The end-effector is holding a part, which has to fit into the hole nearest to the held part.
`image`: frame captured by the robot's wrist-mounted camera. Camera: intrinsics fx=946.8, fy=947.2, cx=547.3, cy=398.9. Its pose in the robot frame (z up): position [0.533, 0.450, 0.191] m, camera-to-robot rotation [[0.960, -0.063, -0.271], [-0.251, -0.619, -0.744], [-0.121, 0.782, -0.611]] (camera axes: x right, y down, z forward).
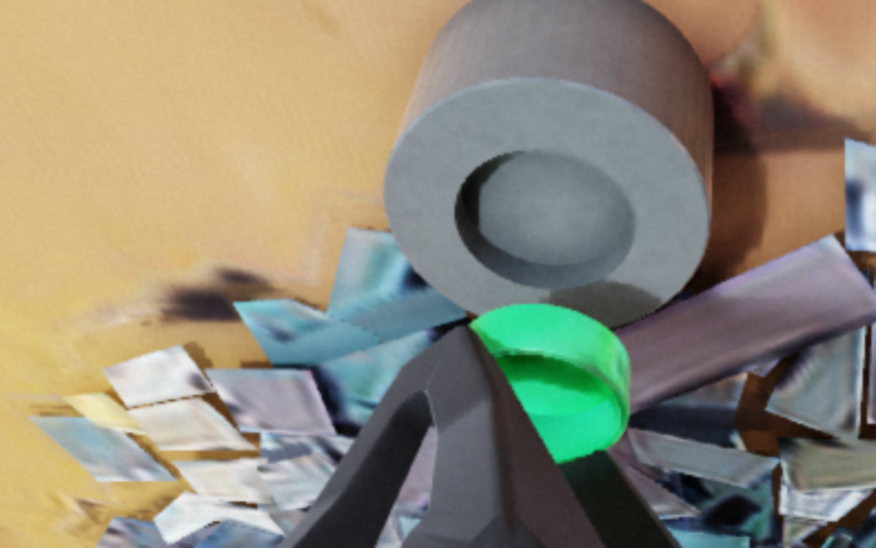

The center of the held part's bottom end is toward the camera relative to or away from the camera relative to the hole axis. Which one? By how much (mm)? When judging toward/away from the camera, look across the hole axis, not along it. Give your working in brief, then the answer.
Leading end at (543, 360), hole at (544, 224)
Gap along the axis ≈ 20.0 mm
Pushed straight in, it lands at (557, 276)
Its miss has a component of 48.8 px away from the camera
Scale that way ≈ 4.15 px/mm
Offset = 48.8 / 4.15 = 11.8 mm
So: away, 11.8 mm

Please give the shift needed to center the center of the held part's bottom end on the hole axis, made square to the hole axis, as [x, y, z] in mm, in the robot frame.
[0.8, 12.3, 0.0]

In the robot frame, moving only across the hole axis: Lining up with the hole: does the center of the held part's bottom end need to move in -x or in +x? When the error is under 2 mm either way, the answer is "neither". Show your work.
Move right ≈ -3.8 mm, along [0.93, -0.37, 0.00]
Move away from the camera ≈ -11.8 mm, along [-0.37, -0.93, 0.00]
x: -3.8 × 0.93 + -11.8 × -0.37 = 0.8 mm
So: neither

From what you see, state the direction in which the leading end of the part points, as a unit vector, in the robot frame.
[0.00, 0.00, -1.00]

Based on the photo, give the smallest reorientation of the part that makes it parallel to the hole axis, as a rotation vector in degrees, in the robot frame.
[0, 0, 0]

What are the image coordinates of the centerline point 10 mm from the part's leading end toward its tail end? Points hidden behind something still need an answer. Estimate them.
(536, 406)

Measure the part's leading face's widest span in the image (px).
174 px

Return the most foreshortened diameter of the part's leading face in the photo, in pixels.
113 px

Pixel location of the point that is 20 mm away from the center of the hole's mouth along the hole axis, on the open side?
(528, 309)

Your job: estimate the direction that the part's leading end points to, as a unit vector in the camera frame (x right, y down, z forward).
[0.12, -0.78, 0.61]
